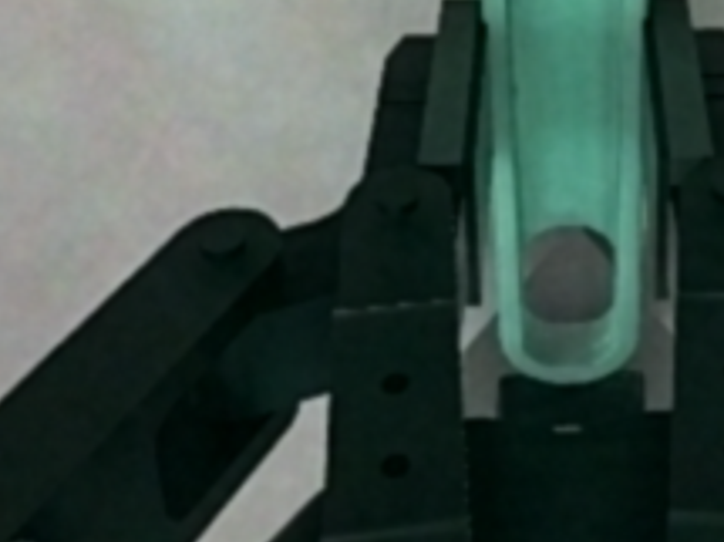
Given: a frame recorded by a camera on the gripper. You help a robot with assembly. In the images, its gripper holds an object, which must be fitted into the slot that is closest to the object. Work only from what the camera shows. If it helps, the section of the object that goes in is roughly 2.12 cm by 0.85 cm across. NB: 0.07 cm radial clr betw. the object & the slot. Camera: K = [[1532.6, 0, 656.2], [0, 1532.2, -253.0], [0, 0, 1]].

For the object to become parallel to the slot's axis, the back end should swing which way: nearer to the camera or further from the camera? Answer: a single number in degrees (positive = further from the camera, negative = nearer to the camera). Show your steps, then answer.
If it were straight, the object would be seen about 41° from end-on
It's seen about 42° from end-on
Its back end leans 42 - 41 = 1° further from the camera, so its leading end points nearer to the camera
Answer: -1

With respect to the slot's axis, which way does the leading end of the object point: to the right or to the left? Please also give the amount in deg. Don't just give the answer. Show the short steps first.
Leading end at (570, 363)
50 mm back along its center line: (566, 106)
If it were straight, that would be at (557, 110)
The difference has a component of 8.9 px to the right
At about 7.18 px/mm, that's 8.9 / 7.18 = 1.2 mm
Its back end leans asin(1.2 / 50) = 1° that way, so its leading end points to the left
Answer: 1° left

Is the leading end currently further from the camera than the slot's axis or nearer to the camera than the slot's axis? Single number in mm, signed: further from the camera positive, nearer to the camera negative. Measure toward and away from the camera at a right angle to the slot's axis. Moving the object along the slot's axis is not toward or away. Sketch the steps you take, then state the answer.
Leading end at (570, 363), slot at (571, 399)
Gap along the axis ≈ 1.8 mm
Pushed straight in, it lands at (570, 371)
Its miss has a component of 27.5 px further from the camera
Scale that way ≈ 5.37 px/mm
Offset = 27.5 / 5.37 = 5.1 mm
Answer: 5.1
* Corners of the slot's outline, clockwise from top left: (498, 374), (644, 369), (646, 424), (494, 429)
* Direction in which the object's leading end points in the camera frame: [-0.01, 0.90, 0.44]
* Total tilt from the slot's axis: 2°
